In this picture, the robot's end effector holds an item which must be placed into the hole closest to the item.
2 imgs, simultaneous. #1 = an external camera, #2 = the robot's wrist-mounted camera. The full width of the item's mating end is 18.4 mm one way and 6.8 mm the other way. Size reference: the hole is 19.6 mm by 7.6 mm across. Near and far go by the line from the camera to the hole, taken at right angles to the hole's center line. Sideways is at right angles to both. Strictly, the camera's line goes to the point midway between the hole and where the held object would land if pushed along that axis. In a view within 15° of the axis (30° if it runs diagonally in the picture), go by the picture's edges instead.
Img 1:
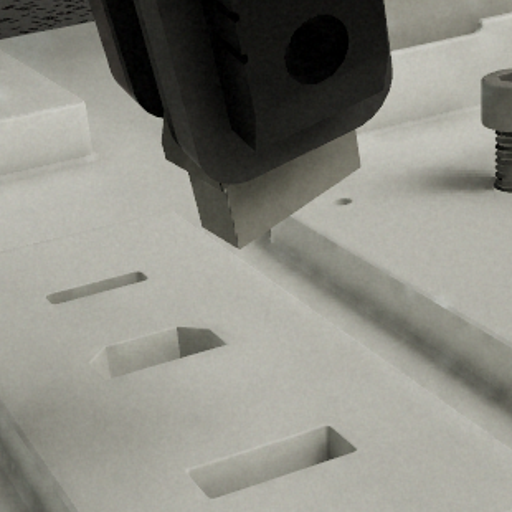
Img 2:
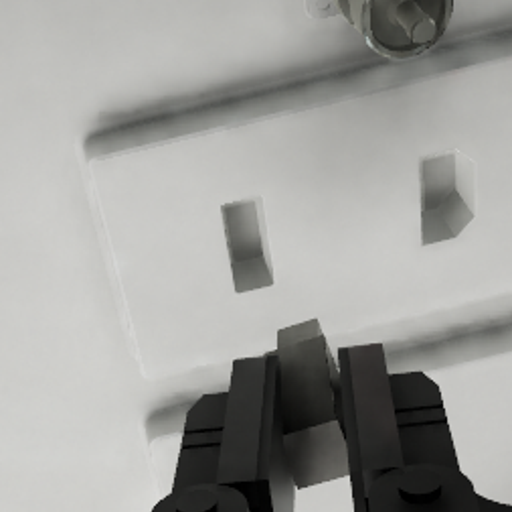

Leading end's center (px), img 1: [282, 196]
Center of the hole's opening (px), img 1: [271, 459]
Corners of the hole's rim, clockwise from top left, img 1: [184, 469], [327, 423], [358, 449], [210, 498]
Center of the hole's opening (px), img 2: [248, 246]
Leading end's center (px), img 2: [315, 371]
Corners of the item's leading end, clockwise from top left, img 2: [277, 330], [316, 317], [352, 410], [314, 421]
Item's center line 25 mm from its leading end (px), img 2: [316, 453]
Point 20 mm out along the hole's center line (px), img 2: [273, 310]
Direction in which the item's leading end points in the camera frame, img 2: [0.10, -0.52, 0.85]
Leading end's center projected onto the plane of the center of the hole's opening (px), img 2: [274, 269]
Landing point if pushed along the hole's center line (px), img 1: [301, 431]
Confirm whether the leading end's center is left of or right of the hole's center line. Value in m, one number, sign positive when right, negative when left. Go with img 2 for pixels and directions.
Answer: 0.003
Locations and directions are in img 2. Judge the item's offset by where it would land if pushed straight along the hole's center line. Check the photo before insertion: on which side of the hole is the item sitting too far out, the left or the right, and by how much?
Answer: The right, 3 mm
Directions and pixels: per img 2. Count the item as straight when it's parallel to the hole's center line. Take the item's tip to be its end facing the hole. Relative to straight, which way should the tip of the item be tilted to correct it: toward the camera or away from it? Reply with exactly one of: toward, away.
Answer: toward
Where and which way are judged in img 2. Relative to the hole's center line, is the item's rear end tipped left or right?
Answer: Left
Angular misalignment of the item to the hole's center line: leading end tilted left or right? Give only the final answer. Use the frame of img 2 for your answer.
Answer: Right
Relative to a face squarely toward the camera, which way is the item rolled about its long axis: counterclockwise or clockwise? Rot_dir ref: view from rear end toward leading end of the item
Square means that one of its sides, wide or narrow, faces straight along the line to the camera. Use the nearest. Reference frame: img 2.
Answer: Counterclockwise
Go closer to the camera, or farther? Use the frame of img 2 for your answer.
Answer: Closer.
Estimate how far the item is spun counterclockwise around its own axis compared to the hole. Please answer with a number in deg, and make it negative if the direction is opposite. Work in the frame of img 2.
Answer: 12
